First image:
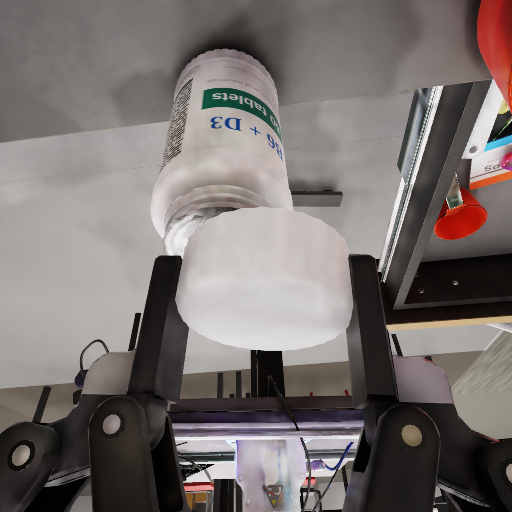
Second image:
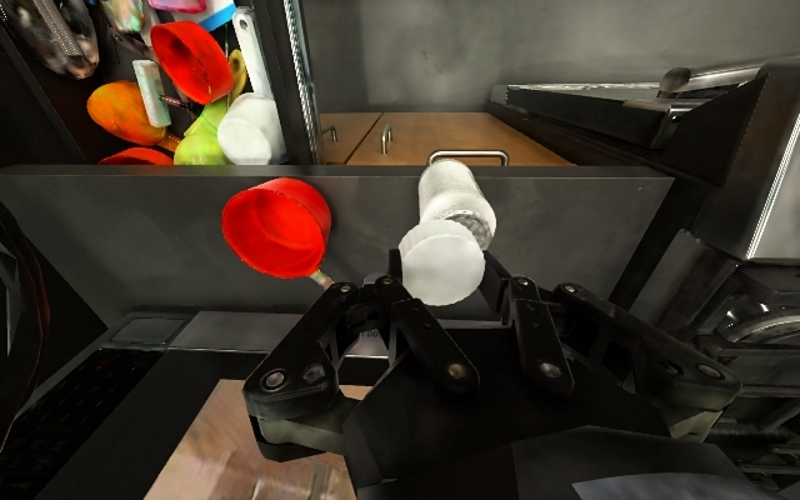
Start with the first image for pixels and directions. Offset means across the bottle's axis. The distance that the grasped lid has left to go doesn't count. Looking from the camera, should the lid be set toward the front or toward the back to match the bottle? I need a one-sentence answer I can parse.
It should be set toward the back.
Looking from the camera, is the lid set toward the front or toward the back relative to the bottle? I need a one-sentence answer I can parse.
It is set toward the front.
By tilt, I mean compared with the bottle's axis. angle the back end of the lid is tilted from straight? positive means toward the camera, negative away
-3°
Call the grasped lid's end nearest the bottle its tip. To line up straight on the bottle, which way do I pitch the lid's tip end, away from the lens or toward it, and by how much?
Away from the lens, 3°
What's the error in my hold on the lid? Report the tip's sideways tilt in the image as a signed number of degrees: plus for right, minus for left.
5°
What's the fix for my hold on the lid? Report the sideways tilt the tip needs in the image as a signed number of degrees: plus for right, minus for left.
-5°
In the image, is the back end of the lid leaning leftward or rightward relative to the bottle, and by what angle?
Leftward, 5°
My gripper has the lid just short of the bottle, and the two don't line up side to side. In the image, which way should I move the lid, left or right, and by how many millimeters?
Left, 15 mm
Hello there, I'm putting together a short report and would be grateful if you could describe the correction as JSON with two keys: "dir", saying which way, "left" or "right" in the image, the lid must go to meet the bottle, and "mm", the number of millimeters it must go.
{"dir": "left", "mm": 15}
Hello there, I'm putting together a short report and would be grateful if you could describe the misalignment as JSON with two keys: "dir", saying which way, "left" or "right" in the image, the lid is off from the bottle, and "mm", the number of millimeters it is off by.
{"dir": "right", "mm": 15}
